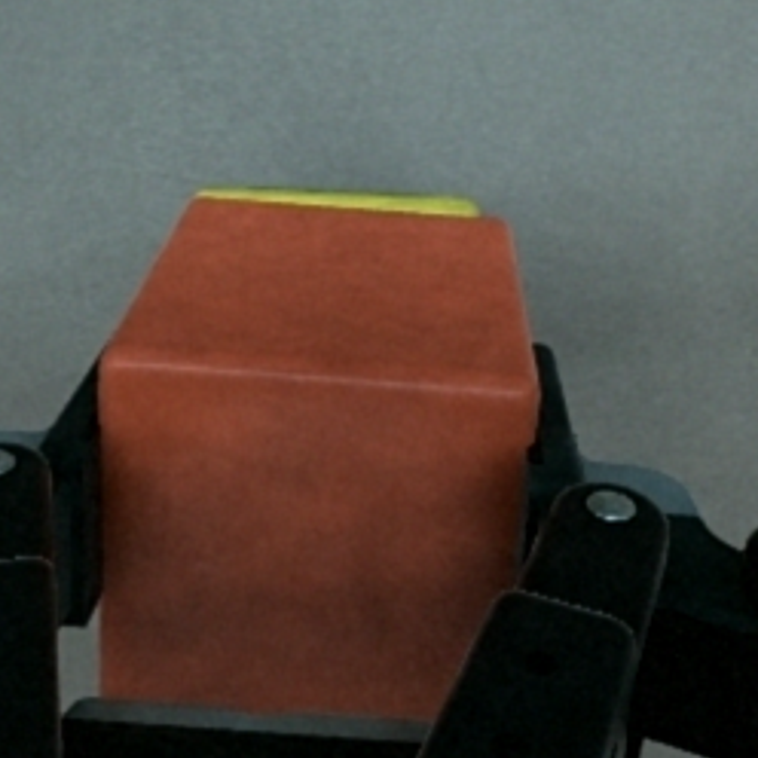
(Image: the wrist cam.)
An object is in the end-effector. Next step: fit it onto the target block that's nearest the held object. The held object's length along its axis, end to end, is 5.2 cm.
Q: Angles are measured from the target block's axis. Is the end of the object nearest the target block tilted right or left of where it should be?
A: right
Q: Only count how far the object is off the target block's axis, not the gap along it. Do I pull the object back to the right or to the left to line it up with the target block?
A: left
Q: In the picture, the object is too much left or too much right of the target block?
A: Too much right
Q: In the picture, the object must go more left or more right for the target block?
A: More left
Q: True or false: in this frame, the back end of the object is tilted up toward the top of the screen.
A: False
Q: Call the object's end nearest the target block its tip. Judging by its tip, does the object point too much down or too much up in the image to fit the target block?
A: up
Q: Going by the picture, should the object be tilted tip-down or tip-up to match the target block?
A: tip-down
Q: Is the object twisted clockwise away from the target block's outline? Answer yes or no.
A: Yes
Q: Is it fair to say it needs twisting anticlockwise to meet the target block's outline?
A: Yes
